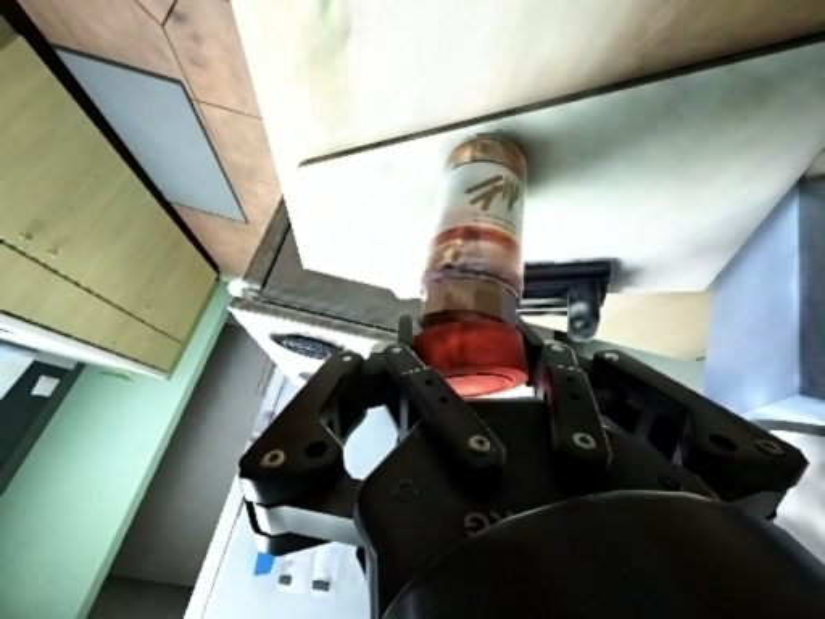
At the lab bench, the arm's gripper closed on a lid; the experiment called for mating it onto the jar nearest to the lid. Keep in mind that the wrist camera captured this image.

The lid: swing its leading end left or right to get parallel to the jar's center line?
Right
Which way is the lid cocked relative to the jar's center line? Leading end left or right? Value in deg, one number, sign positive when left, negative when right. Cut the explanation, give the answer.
12.3
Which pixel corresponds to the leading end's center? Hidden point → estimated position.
[463, 345]
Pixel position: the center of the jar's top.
[465, 331]
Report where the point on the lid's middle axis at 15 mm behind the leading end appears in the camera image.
[467, 375]
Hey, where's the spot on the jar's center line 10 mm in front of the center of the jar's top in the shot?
[463, 350]
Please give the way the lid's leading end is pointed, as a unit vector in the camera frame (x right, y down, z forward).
[-0.03, -0.87, 0.48]
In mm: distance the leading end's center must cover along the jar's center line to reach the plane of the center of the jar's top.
6.9 mm
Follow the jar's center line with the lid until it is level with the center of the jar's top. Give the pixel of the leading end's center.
[465, 332]
